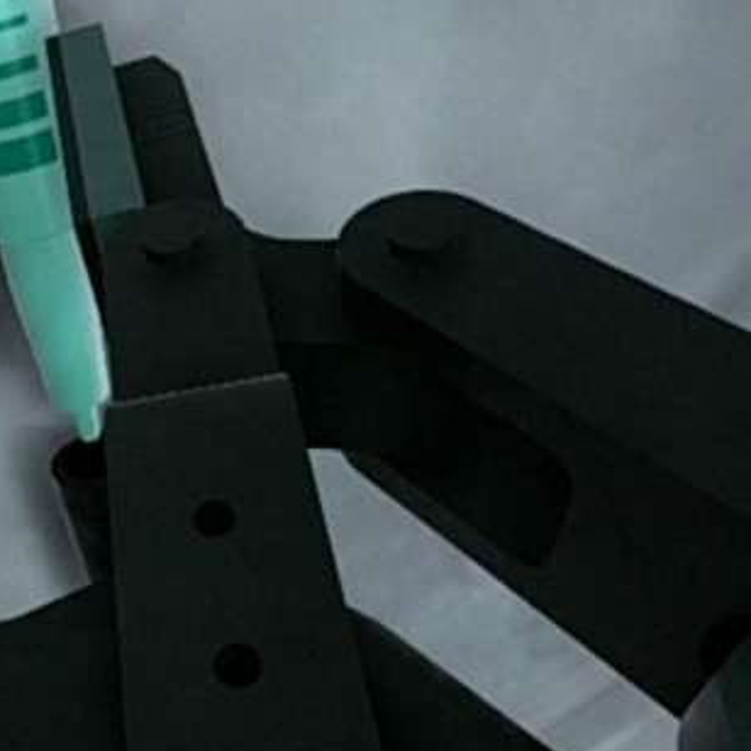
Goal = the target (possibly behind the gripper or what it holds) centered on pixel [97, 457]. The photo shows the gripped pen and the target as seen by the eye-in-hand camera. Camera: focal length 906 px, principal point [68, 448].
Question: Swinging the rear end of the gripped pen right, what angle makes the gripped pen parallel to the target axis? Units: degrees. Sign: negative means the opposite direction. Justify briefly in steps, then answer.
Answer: Leading end at [90, 438]
50 mm back along its center line: [13, 123]
If it were straight, that would be at [10, 122]
The difference has a component of 2.3 px right
At about 7.75 px/mm, that's 2.3 / 7.75 = 0.3 mm
Its rear end leans asin(0.3 / 50) = 0° that way
Answer: 0
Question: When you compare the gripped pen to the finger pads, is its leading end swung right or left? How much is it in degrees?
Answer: Left, 2°
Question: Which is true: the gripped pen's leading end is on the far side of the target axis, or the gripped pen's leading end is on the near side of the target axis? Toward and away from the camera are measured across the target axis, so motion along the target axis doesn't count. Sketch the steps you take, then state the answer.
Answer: Leading end at [90, 438], target at [97, 457]
Gap along the axis ≈ 5.1 mm
Pushed straight in, it lands at [97, 464]
Its miss has a component of 7.0 px to the near side
Scale that way ≈ 3.4 px/mm
Offset = 7.0 / 3.4 = 2.1 mm
Answer: Near side
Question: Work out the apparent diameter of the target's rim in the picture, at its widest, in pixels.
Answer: 74 px
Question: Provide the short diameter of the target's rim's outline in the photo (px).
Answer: 41 px
